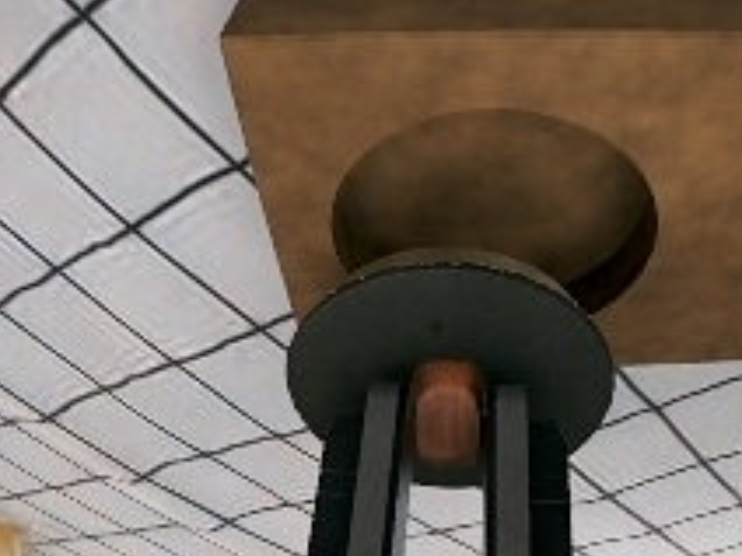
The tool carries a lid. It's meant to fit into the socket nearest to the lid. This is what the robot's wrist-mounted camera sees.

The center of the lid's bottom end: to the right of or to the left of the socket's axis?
left
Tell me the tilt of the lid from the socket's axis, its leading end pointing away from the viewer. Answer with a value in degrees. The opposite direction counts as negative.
9.6
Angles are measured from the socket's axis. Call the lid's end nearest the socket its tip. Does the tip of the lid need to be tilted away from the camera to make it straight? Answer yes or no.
no
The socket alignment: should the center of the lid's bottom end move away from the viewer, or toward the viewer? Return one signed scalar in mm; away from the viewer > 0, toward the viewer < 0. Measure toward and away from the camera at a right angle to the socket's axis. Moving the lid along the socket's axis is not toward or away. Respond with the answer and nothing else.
-17.2
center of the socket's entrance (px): [494, 240]
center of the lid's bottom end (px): [451, 352]
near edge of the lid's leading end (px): [452, 242]
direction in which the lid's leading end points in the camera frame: [0.04, -0.49, 0.87]
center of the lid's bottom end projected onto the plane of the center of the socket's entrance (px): [454, 297]
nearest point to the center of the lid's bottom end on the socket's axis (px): [493, 297]
